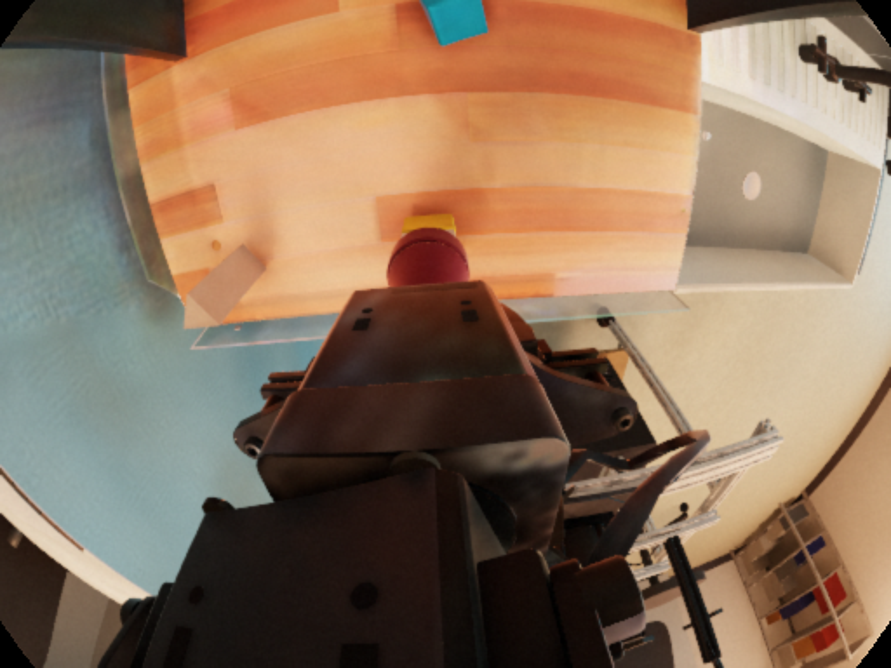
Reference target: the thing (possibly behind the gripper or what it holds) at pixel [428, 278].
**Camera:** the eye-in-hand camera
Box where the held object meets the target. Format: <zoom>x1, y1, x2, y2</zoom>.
<zoom>350, 180, 530, 360</zoom>
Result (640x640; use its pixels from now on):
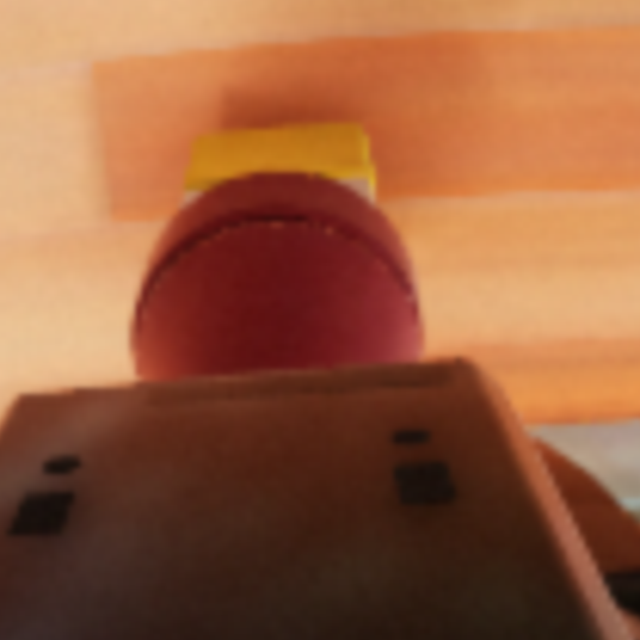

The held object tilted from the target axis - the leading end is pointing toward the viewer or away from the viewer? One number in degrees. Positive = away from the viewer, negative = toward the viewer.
1.7
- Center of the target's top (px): [276, 349]
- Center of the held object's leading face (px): [278, 354]
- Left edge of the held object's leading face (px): [137, 356]
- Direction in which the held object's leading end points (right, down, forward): [-0.05, -0.53, 0.85]
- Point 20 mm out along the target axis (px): [276, 416]
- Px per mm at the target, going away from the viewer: 6.6
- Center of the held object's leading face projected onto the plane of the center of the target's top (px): [278, 350]
